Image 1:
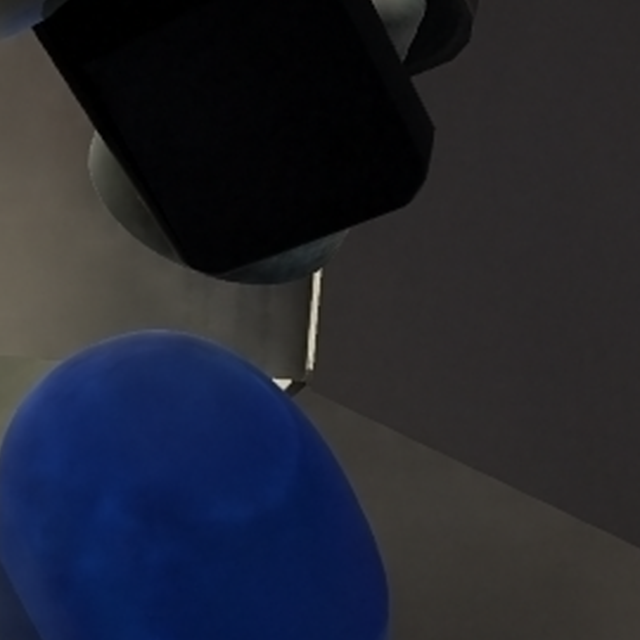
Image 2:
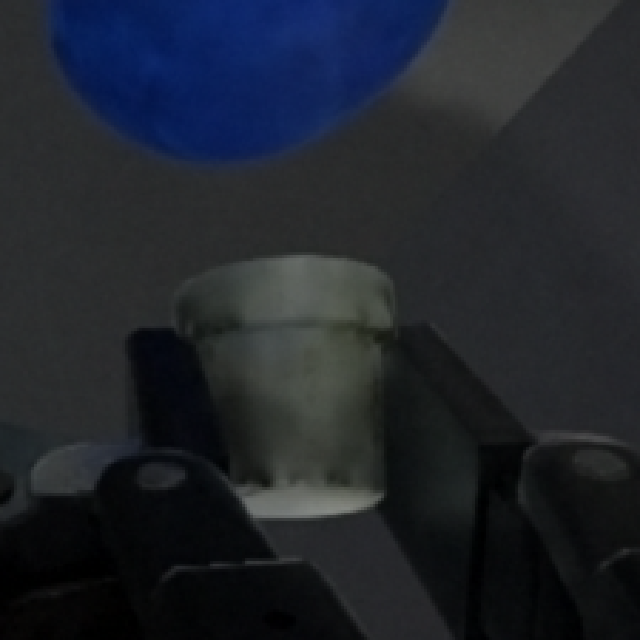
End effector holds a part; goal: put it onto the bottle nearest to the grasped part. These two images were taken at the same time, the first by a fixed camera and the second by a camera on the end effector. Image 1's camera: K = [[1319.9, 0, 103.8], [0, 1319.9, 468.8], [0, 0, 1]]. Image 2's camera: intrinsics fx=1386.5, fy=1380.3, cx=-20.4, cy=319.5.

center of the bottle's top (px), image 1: [169, 387]
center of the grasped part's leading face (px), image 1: [216, 193]
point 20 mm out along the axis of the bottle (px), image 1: [167, 239]
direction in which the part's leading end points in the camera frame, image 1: [-0.28, 0.62, 0.74]
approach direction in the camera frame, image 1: [0.05, 0.70, 0.71]
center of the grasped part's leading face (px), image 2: [280, 294]
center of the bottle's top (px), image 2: [274, 104]
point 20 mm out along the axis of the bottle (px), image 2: [290, 220]
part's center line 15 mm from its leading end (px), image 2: [289, 417]
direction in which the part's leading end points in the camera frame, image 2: [0.00, -0.94, 0.33]
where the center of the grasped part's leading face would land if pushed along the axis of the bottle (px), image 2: [259, 133]
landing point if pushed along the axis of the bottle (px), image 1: [212, 402]
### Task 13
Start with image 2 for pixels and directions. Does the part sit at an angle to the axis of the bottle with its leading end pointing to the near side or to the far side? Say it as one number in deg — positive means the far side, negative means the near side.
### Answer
-19
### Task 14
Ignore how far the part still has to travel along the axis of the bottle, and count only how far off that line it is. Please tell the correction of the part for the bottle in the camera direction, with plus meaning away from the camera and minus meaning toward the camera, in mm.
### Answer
-4.8 mm
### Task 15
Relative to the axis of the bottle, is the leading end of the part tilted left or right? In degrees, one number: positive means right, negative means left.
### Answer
+3
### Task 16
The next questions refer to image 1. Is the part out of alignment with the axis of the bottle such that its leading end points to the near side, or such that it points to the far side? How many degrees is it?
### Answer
far side, 3°
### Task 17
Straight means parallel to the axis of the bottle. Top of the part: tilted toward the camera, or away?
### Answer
Toward
